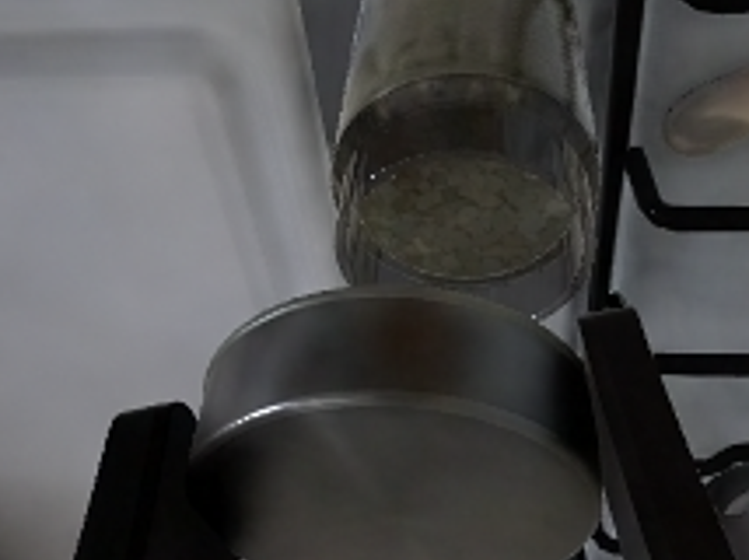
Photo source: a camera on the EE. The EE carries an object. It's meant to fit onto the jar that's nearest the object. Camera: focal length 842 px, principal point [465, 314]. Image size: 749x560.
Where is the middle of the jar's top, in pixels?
[464, 255]

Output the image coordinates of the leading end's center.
[403, 412]

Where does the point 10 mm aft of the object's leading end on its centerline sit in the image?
[397, 488]

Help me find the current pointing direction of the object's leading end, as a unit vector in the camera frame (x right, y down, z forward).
[0.02, -0.76, 0.65]

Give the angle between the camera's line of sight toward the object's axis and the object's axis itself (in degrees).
56.0°

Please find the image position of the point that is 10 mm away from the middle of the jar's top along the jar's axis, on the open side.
[464, 305]

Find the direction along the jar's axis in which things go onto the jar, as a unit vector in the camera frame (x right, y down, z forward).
[0.01, -0.74, 0.67]

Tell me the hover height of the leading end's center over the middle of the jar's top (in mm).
32 mm

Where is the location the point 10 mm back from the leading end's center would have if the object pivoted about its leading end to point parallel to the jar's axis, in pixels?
[397, 487]

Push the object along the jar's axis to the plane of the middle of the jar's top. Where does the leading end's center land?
[416, 227]

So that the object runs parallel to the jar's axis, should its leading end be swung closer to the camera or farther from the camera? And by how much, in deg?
Farther, 1.2°

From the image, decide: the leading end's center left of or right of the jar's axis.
Left

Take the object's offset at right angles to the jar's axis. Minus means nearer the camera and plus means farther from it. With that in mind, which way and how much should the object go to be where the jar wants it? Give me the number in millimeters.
+5 mm

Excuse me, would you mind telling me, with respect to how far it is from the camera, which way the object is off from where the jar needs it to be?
Too near the camera
